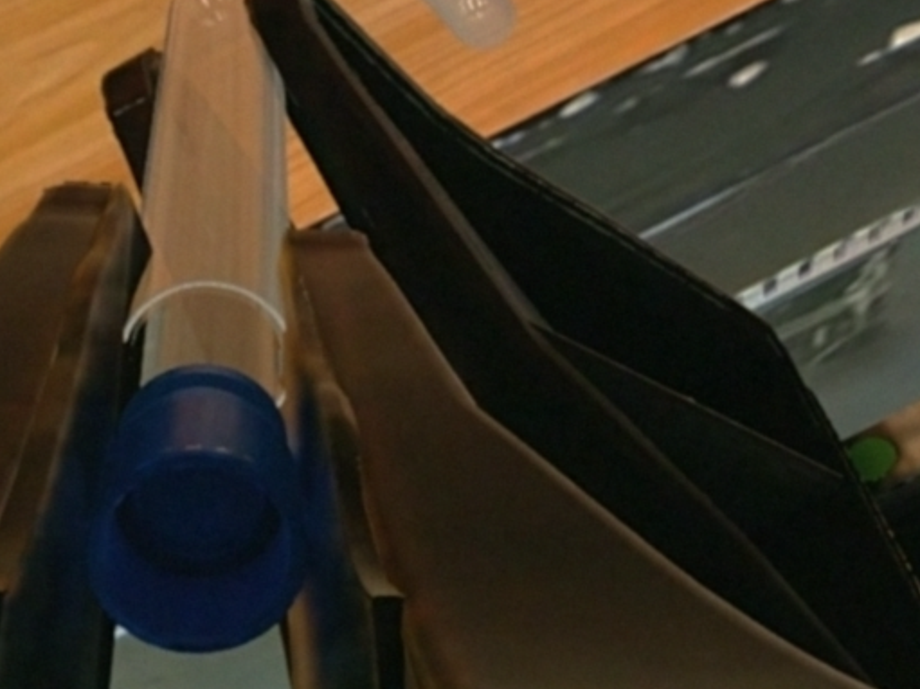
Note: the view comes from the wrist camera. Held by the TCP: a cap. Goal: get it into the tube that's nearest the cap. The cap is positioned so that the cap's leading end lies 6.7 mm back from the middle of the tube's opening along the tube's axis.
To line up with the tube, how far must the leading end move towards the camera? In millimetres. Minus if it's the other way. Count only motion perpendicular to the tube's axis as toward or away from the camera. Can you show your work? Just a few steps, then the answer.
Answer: Leading end at (202, 432), tube at (206, 361)
Gap along the axis ≈ 6.7 mm
Pushed straight in, it lands at (205, 382)
Its miss has a component of 21.3 px farther from the camera
Scale that way ≈ 12.99 px/mm
Offset = 21.3 / 12.99 = 1.6 mm
Final answer: 1.6
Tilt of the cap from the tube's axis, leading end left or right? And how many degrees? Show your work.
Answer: Leading end at (202, 432)
10 mm back along its center line: (199, 502)
If it were straight, that would be at (198, 517)
The difference has a component of 0.1 px left
At about 16.5 px/mm, that's 0.1 / 16.5 = 0.0 mm
Its back end leans asin(0.0 / 10) = 0° that way
Final answer: 0°
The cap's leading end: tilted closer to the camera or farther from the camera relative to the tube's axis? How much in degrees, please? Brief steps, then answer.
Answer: Leading end at (202, 432)
10 mm back along its center line: (199, 502)
If it were straight, that would be at (198, 517)
The difference has a component of 14.8 px closer to the camera
At about 14.22 px/mm, that's 14.8 / 14.22 = 1.0 mm
Its back end leans asin(1.0 / 10) = 6° that way, so its leading end points farther from the camera
Final answer: farther, 6°
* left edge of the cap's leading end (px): (118, 428)
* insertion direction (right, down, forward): [0.01, -0.35, 0.94]
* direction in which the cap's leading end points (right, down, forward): [0.00, -0.25, 0.97]
